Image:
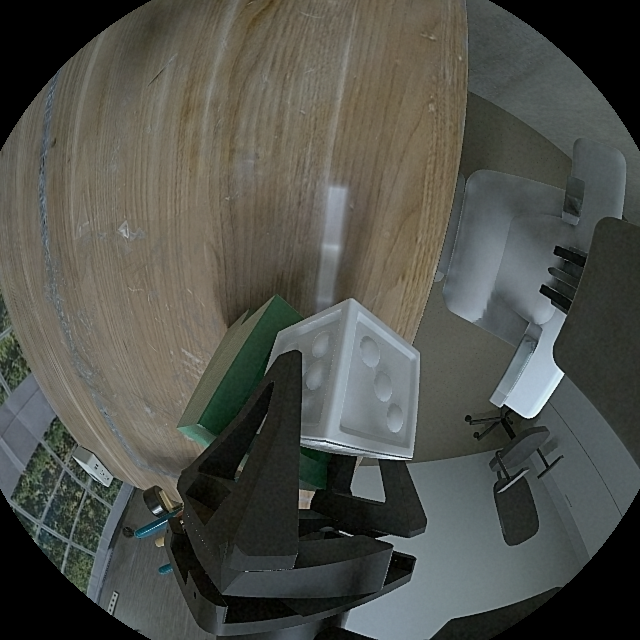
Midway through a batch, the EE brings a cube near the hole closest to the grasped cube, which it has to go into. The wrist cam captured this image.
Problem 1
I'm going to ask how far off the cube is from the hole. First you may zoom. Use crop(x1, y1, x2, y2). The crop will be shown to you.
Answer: crop(190, 300, 430, 540)
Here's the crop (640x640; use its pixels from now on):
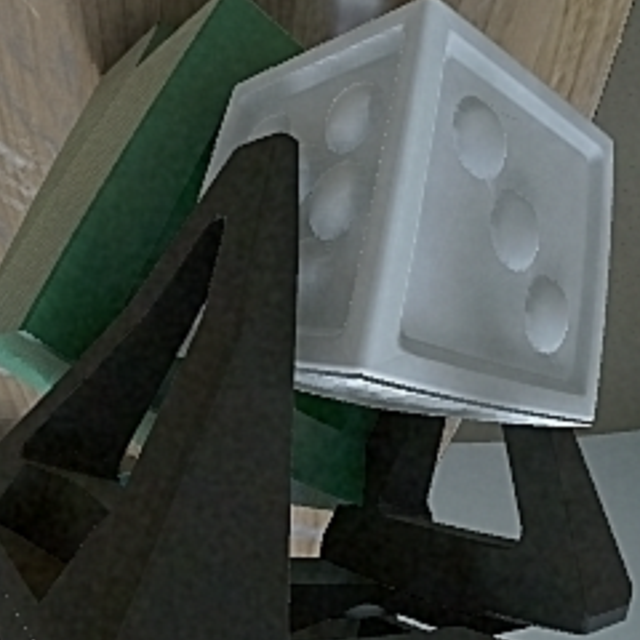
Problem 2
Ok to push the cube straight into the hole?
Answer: No. Swing the cube's tail end 7° up in the image and 4° away from the camera, pivoting on its leading end. Twist it 13° clockwise, as seen from its tail end. Then push it straight in.
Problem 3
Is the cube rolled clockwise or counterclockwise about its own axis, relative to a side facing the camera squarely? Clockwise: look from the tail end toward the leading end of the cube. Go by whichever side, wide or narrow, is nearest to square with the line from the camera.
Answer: clockwise
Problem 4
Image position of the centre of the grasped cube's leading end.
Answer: (304, 256)
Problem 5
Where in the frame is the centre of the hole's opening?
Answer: (286, 262)
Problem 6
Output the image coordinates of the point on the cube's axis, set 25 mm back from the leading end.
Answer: (391, 247)
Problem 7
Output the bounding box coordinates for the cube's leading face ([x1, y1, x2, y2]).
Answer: [152, 83, 415, 407]
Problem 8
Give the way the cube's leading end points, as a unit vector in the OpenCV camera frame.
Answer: [-0.65, 0.28, 0.71]
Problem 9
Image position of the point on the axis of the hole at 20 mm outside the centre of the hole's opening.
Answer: (349, 243)
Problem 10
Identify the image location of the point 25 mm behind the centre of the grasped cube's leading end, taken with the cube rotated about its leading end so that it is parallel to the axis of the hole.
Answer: (392, 228)
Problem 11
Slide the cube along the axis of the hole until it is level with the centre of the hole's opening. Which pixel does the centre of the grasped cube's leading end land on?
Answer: (284, 262)
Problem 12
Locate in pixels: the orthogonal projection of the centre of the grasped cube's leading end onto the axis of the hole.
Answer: (306, 256)
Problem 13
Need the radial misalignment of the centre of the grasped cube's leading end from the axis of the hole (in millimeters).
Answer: 1 mm
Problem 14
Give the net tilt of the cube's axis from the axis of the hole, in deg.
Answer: 8°
